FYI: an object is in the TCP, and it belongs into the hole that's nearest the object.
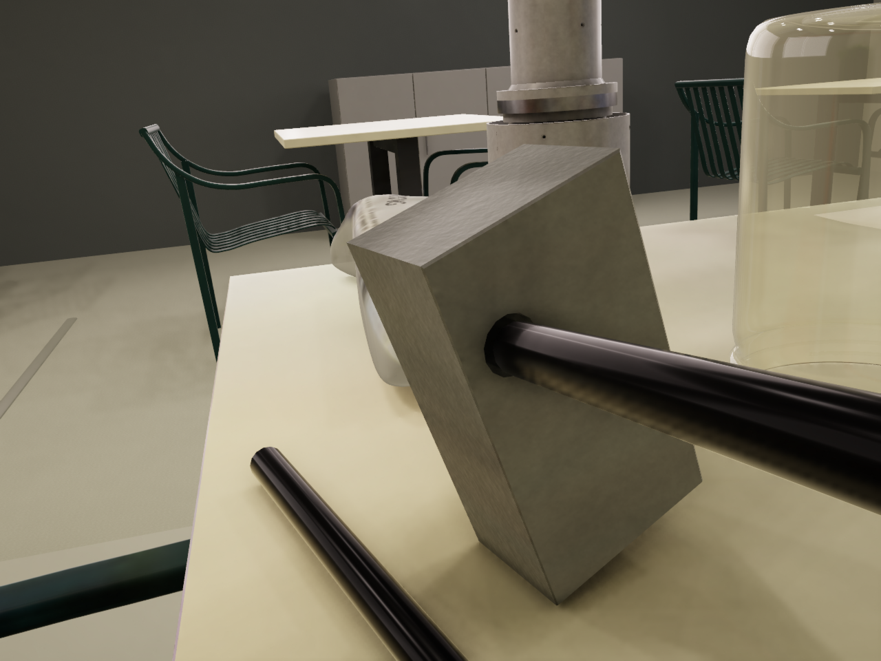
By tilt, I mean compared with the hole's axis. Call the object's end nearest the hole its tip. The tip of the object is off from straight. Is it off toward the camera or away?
away

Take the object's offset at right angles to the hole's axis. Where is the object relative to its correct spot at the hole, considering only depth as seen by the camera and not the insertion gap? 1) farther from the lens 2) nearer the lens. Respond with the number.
1

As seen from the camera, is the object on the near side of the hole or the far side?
far

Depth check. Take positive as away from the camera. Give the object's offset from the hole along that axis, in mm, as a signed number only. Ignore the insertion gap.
+0.7

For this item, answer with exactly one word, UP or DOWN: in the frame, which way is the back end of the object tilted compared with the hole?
UP
